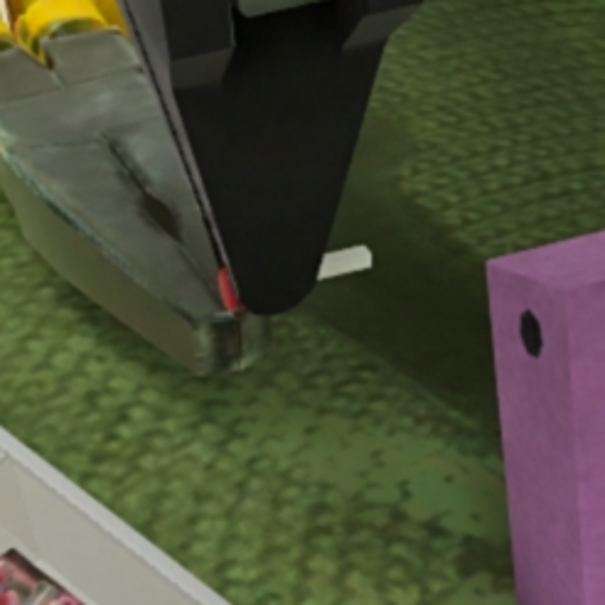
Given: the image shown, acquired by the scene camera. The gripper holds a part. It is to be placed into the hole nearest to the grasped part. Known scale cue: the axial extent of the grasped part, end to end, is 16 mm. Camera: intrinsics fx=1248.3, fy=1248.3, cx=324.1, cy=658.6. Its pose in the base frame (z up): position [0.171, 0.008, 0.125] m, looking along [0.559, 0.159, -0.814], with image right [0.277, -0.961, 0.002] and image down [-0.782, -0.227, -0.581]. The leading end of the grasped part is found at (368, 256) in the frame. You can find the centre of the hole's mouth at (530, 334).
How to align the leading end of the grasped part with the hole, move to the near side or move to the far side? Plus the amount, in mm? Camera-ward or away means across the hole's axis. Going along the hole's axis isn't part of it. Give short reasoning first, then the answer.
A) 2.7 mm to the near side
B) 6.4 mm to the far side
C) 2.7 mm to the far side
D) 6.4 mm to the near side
Leading end at (368, 256), hole at (530, 334)
Gap along the axis ≈ 18.9 mm
Pushed straight in, it lands at (534, 215)
Its miss has a component of 26.3 px to the near side
Scale that way ≈ 4.1 px/mm
Offset = 26.3 / 4.1 = 6.4 mm
Final answer: B

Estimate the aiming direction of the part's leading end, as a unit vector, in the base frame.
[0.61, -0.79, -0.01]

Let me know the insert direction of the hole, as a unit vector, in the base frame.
[0.61, -0.79, 0.00]

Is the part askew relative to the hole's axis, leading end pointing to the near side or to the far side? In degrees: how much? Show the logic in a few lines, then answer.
If it were straight, the part would be seen about 71° from end-on
It's seen about 70° from end-on
Its back end leans 71 - 70 = 1° to the near side, so its leading end points to the far side
Final answer: Far side, 1°

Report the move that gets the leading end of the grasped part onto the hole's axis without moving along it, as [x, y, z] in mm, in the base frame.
[-2.5, -1.9, -13.2]

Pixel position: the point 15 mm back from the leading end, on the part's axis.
(229, 289)
